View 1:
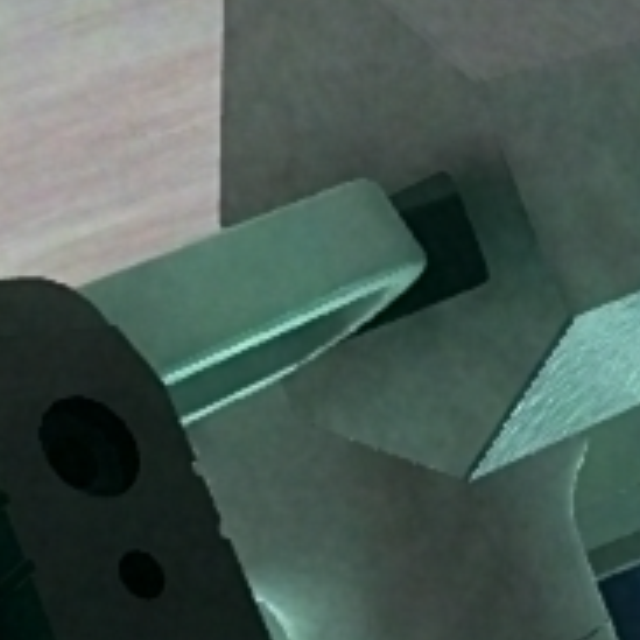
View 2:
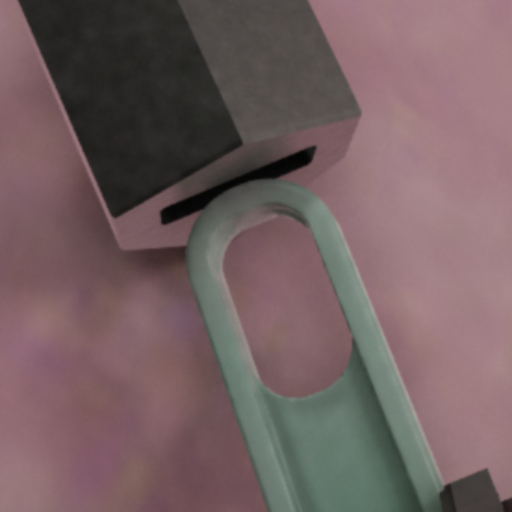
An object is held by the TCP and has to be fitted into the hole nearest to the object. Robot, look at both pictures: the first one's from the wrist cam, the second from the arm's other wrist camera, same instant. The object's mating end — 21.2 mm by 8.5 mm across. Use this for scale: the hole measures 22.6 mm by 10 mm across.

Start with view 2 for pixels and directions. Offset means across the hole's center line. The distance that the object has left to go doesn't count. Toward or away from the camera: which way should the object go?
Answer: Toward the camera

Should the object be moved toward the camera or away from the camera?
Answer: toward the camera

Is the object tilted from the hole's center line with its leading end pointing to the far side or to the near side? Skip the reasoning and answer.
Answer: far side

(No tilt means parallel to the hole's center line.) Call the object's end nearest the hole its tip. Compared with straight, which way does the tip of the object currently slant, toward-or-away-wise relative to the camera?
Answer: Away from the camera

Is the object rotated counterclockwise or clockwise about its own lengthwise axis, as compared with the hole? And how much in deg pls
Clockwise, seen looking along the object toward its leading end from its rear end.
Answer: counterclockwise, 13°

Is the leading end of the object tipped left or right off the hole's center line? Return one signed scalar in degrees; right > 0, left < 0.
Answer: 4

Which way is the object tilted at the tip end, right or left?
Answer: Right
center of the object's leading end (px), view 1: [368, 259]
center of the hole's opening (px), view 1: [379, 264]
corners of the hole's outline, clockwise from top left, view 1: [276, 250], [449, 167], [493, 280], [315, 352]
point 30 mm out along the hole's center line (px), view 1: [118, 351]
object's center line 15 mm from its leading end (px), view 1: [258, 307]
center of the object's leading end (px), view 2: [242, 191]
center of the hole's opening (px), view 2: [238, 185]
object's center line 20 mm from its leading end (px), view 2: [293, 327]
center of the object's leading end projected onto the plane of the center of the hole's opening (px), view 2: [240, 186]
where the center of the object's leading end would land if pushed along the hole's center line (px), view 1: [374, 257]

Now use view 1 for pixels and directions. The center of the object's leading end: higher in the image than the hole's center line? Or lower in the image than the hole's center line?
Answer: higher

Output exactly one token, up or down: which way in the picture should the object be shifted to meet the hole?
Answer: down
